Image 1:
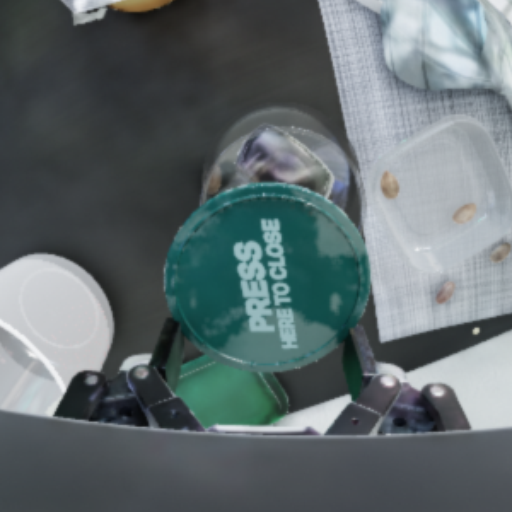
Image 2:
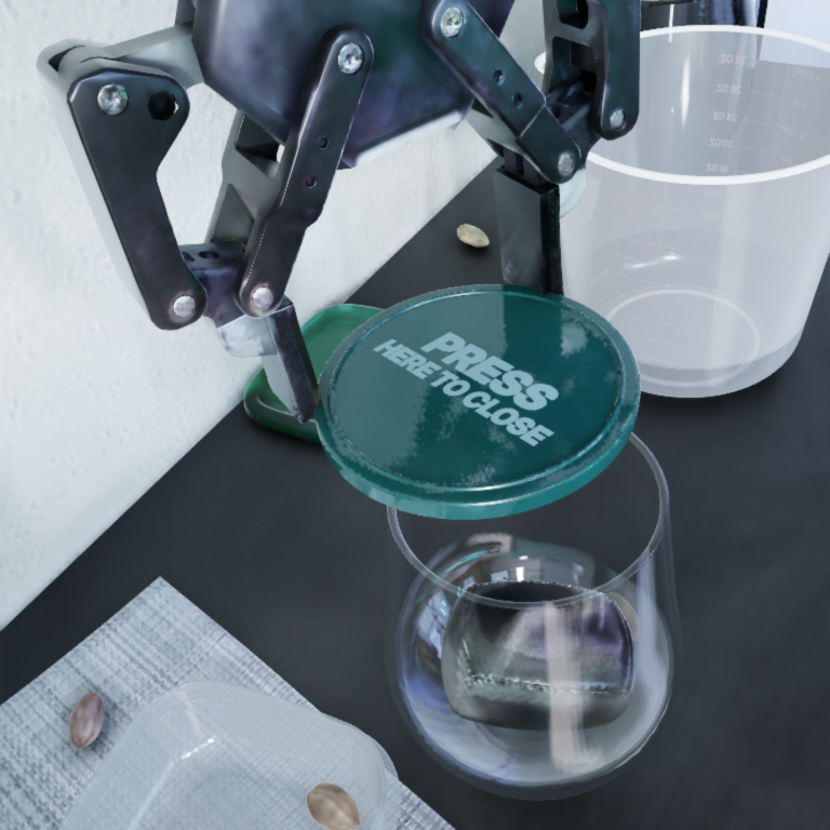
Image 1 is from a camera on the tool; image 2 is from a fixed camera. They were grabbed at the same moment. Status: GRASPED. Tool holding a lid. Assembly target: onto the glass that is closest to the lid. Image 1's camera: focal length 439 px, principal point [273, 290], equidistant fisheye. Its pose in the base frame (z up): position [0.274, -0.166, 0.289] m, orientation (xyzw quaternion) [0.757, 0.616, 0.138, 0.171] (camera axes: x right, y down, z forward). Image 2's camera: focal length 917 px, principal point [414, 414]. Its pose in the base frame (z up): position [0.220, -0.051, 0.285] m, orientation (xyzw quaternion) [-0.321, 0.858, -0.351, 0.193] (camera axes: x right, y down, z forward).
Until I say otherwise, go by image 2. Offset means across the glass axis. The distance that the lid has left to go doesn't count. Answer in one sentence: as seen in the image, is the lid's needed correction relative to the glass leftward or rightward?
Its needed correction is rightward.
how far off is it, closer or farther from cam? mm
farther, 28 mm
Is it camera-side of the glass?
No.
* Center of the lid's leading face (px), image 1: [267, 282]
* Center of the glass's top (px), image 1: [283, 210]
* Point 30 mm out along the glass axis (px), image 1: [285, 232]
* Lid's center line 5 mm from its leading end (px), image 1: [267, 288]
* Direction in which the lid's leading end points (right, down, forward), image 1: [-0.01, -0.44, 0.90]
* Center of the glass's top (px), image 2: [525, 491]
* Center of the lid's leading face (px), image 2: [474, 395]
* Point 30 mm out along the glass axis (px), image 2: [522, 405]
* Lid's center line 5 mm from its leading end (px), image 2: [473, 381]
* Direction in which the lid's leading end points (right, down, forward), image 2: [0.12, 0.73, 0.67]
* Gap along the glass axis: 9 mm
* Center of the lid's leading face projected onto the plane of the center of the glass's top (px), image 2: [476, 418]
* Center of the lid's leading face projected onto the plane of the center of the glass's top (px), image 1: [267, 274]
